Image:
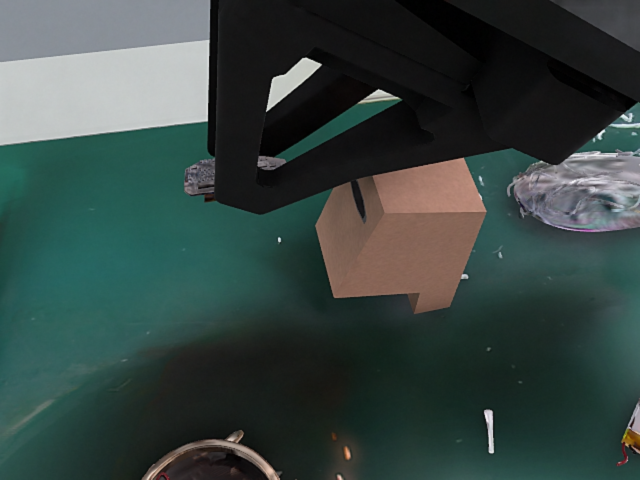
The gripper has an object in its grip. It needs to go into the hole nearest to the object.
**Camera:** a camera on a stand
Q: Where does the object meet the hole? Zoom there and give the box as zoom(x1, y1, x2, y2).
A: zoom(160, 0, 460, 300)
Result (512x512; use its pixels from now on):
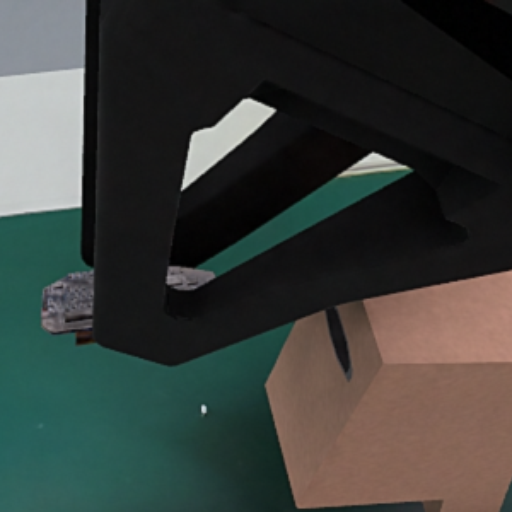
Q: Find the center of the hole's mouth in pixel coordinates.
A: (336, 332)
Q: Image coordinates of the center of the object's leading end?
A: (217, 283)
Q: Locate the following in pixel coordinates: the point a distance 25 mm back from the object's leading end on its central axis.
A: (60, 306)
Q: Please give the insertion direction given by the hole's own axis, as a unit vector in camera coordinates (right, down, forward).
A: [0.94, -0.03, 0.35]
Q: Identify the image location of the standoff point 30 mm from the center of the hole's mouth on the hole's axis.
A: (149, 332)
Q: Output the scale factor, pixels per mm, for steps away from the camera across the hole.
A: 2.6
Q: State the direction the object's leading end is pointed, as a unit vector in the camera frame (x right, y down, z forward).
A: [0.97, -0.16, 0.18]
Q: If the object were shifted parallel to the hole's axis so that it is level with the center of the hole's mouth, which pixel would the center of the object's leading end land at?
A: (308, 284)
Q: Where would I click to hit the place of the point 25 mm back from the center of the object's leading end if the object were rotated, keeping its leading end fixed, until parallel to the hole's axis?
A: (61, 281)
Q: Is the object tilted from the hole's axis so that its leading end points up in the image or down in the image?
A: up
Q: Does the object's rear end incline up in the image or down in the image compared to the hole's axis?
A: down
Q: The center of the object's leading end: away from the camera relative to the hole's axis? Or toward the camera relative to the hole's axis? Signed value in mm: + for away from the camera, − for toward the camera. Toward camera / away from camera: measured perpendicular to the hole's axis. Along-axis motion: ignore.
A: +11
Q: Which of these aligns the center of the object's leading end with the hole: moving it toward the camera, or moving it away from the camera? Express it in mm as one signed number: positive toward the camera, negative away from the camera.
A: +11
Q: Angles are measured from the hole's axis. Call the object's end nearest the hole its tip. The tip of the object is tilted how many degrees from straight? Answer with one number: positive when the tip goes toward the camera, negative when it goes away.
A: +9.3°
